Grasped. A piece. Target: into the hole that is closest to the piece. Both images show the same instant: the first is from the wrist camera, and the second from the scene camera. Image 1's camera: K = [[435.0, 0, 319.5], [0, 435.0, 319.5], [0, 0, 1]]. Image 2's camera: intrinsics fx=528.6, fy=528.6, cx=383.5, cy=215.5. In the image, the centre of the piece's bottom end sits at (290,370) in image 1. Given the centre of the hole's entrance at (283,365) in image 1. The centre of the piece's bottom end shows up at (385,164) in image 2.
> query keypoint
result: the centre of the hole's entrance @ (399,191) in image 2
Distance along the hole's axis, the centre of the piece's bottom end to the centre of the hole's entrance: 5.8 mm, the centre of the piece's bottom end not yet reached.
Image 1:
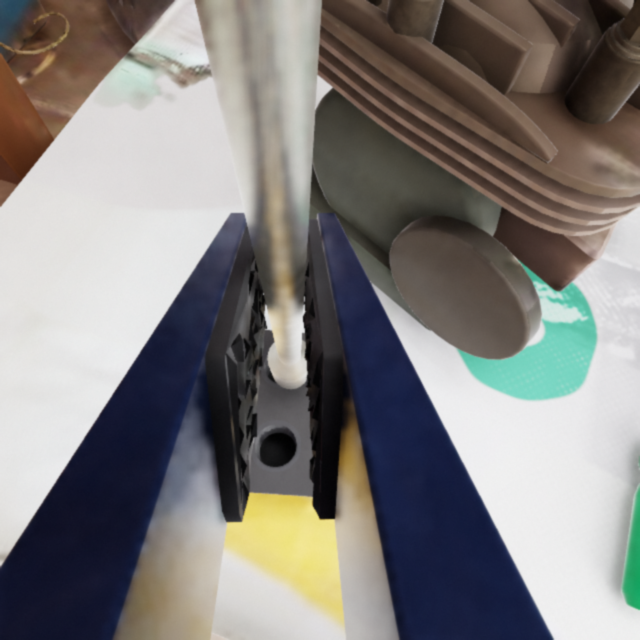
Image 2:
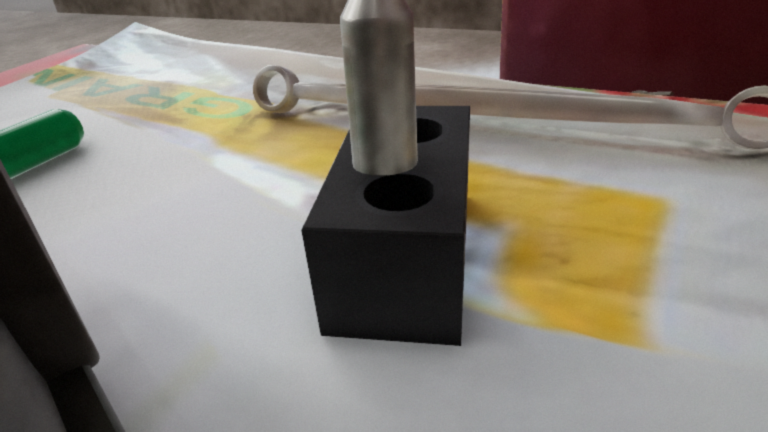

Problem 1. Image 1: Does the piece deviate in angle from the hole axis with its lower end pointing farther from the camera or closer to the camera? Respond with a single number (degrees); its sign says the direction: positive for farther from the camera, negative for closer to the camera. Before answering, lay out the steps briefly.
If it were straight, the piece would be seen about 15° from end-on
It's seen about 8° from end-on
Its tail end leans 15 - 8 = 7° closer to the camera, so its lower end points farther from the camera
=> 7
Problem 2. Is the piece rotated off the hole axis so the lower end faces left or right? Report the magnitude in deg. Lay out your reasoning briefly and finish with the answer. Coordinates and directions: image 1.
Lower end at (290,370)
50 mm back along its center line: (287,351)
If it were straight, that would be at (288,332)
The difference has a component of 2.8 px left
At about 2.88 px/mm, that's 2.8 / 2.88 = 1.0 mm
Its tail end leans asin(1.0 / 50) = 1° that way, so its lower end points right
=> 1° right
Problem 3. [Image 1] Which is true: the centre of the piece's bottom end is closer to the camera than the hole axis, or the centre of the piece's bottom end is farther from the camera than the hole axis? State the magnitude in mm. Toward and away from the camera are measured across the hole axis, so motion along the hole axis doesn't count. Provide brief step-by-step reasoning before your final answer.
Image 1: lower end at (290,370), hole at (283,365)
Image 2: lower end at (385,164), hole at (399,191)
Let g be the gap along the axis, d the offset away from image 1's camera, and s the offset to the right in image 1
s ≈ 3.1 mm
In image 1 it looks -2.8 mm out along the axis: 0.28 g + 0.96 d - 0.03 s = -2.8
In image 2 it looks 7.3 mm out along the axis: 0.85 g - 0.52 d - 0.01 s = 7.3
Solving: g = 5.9 mm, d = -4.5 mm
=> 4.5 mm closer
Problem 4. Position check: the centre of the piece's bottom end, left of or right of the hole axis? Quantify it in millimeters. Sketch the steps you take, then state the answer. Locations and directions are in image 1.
Lower end at (290,370), hole at (283,365)
Gap along the axis ≈ 5.8 mm
Pushed straight in, it lands at (291,374)
Its miss has a component of 6.7 px right
Scale that way ≈ 2.13 px/mm
Offset = 6.7 / 2.13 = 3.1 mm
=> 3.1 mm right
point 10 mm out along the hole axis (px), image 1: (282,359)
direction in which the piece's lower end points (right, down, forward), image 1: [-0.04, 0.25, 0.97]
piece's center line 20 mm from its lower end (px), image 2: (381,86)
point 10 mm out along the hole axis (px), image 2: (397,157)
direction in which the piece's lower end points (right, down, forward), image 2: [0.04, 0.89, 0.45]
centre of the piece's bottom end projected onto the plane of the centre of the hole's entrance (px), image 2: (386,183)
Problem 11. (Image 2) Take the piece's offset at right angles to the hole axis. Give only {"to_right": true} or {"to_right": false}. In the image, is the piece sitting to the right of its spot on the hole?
{"to_right": false}
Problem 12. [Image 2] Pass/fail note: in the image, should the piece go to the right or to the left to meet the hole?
To the right
